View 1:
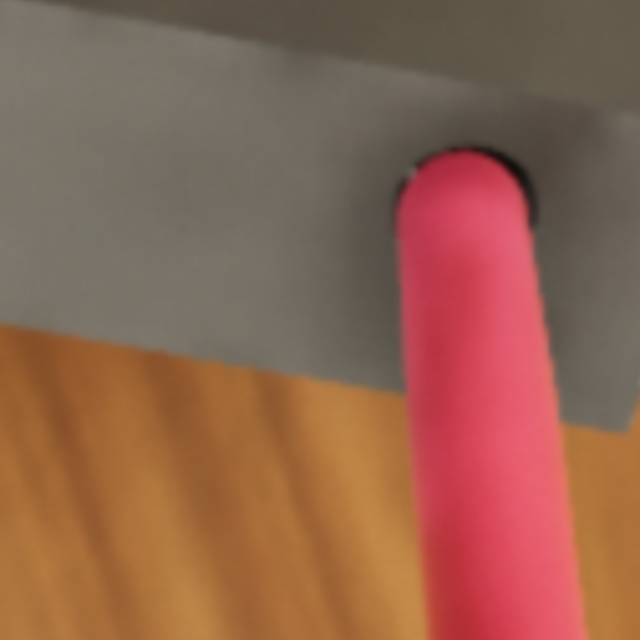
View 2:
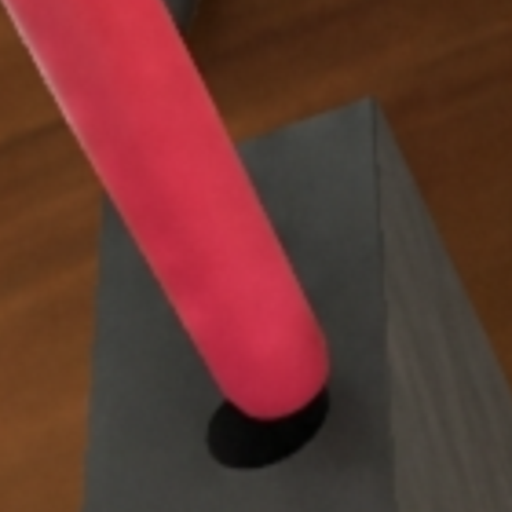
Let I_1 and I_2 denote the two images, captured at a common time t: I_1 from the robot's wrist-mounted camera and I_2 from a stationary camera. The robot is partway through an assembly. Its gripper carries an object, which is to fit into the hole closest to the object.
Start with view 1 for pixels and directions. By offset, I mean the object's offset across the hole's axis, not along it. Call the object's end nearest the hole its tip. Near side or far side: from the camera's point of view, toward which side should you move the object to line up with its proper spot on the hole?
Far side

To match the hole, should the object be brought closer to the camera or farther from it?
Farther

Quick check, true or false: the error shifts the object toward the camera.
True
